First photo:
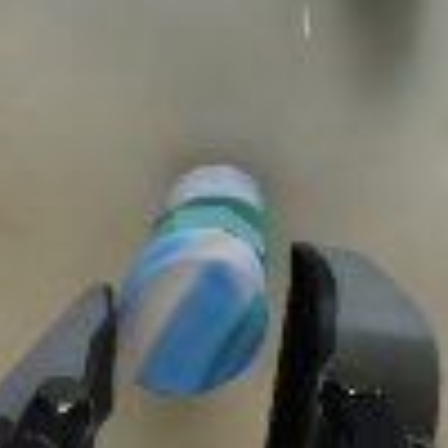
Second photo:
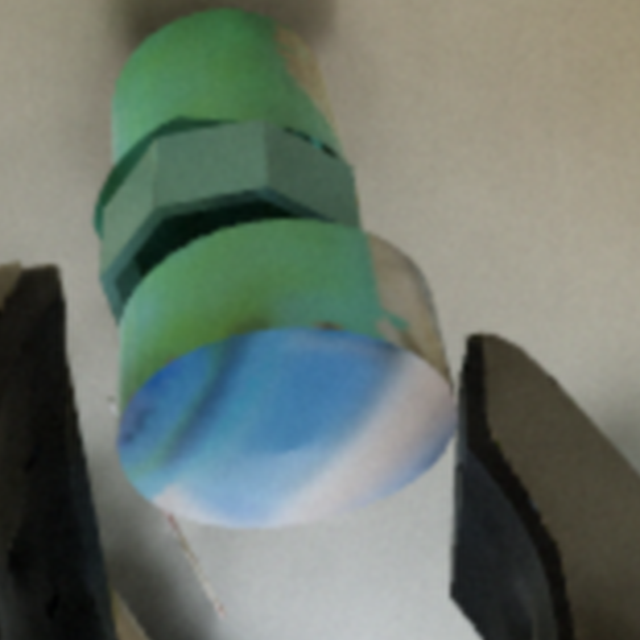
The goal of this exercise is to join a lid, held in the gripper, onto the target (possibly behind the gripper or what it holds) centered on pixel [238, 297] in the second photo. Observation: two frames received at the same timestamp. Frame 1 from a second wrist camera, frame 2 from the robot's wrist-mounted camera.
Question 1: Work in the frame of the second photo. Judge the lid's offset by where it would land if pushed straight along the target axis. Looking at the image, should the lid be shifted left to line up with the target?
Yes
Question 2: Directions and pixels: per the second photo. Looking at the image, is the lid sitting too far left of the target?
No
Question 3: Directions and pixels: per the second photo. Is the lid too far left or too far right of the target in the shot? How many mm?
Right, 3 mm
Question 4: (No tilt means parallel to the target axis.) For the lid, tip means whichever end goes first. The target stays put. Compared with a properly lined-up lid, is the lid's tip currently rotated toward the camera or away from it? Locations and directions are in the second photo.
The tip is rotated 3.0° toward the camera.
